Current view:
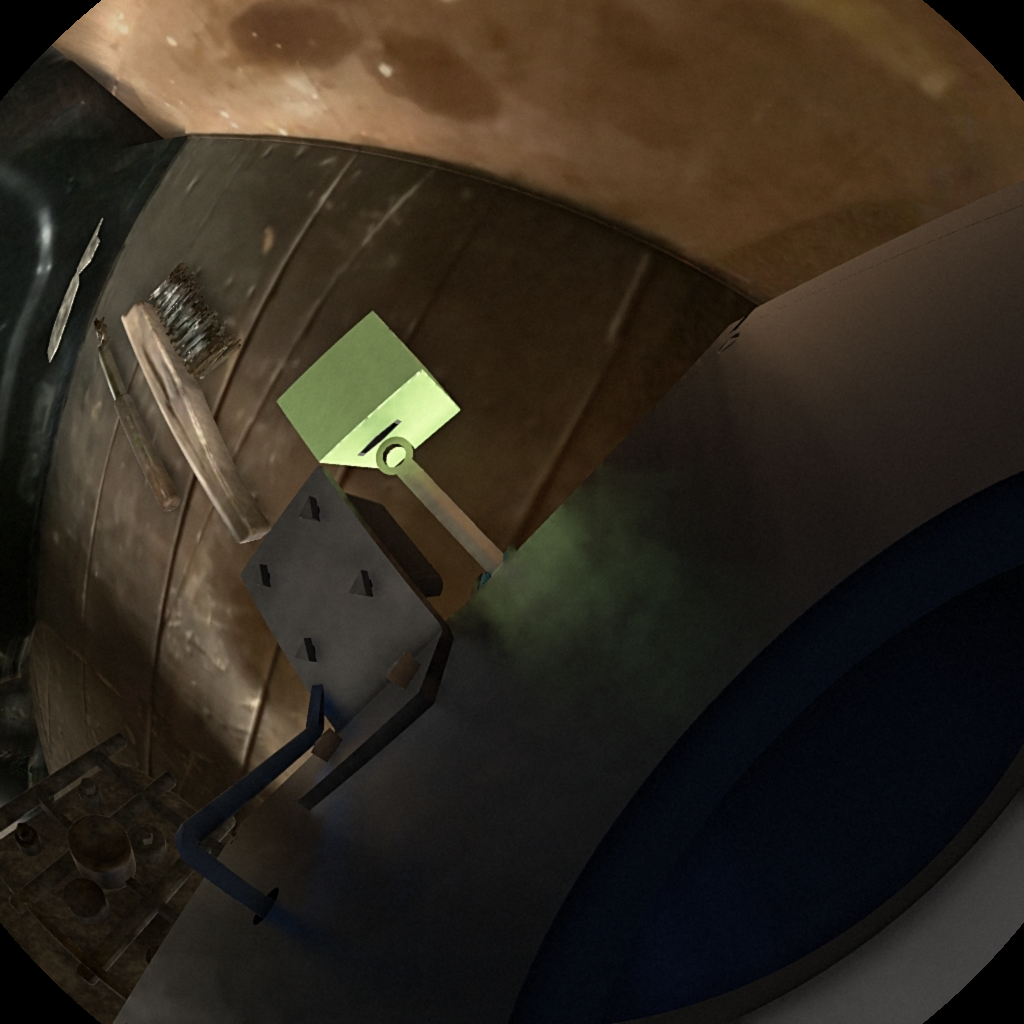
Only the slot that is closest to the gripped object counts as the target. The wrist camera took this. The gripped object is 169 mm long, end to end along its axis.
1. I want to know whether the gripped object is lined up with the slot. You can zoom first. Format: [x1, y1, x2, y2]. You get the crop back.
[320, 400, 510, 590]
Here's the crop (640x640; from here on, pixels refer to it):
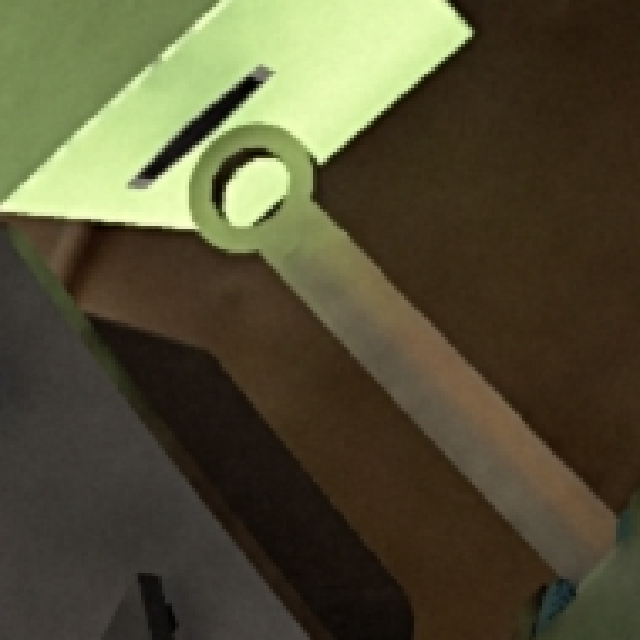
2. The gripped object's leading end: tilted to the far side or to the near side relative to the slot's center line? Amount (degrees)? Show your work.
If it were straight, the gripped object would be seen about 74° from end-on
It's seen about 60° from end-on
Its back end leans 74 - 60 = 14° to the near side, so its leading end points to the far side
=> Far side, 14°
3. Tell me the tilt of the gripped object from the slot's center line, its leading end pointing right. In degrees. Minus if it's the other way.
-4
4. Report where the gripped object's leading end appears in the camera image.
(216, 149)
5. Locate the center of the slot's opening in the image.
(200, 128)
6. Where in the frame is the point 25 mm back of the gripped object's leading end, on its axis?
(338, 281)
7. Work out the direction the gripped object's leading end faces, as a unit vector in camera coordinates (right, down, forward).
[-0.69, -0.69, 0.21]
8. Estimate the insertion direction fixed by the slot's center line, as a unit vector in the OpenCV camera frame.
[-0.63, -0.77, -0.02]
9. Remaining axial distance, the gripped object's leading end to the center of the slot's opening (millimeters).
3.5 mm
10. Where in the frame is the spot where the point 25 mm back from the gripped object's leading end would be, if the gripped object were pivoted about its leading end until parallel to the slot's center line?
(336, 301)
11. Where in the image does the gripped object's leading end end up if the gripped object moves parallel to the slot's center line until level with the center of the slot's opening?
(200, 128)
